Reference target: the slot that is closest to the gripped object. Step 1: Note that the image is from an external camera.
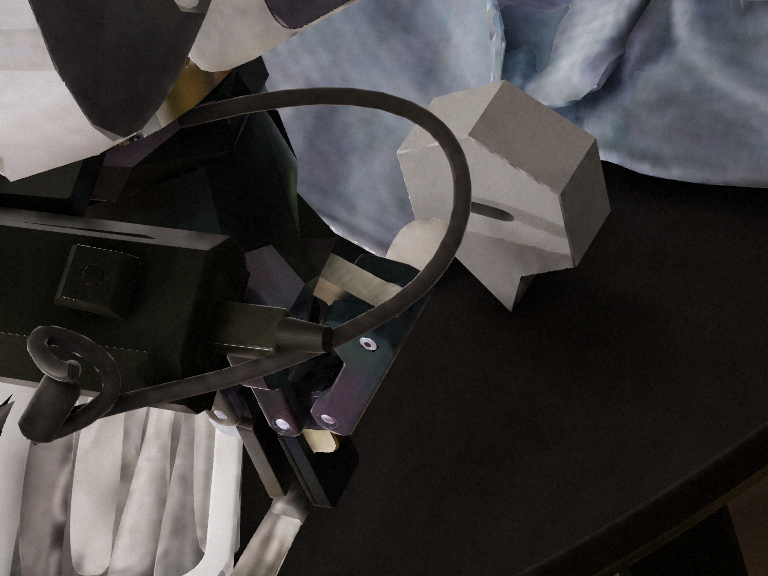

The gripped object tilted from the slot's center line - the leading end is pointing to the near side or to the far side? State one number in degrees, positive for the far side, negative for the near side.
-3.8
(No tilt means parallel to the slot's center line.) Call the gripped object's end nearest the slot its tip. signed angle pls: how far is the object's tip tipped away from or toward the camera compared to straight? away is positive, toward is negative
-3.8°
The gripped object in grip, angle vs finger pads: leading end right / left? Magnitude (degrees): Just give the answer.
right, 2.1°
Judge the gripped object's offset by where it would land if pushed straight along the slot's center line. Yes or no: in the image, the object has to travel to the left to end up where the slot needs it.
No
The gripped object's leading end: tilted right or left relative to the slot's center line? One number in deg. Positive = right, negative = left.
-5.9
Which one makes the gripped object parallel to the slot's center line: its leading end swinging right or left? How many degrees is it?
right, 5.9°
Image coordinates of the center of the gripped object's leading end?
(436, 219)
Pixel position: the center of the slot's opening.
(485, 210)
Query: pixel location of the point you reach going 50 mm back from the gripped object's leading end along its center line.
(374, 341)
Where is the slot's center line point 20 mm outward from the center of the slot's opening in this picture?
(457, 253)
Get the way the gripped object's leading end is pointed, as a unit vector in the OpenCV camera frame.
[0.40, -0.79, 0.45]
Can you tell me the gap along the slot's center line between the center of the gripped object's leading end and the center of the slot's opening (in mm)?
12 mm
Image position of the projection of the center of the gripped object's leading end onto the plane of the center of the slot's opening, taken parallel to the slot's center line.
(453, 193)
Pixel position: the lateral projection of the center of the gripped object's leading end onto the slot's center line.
(468, 236)
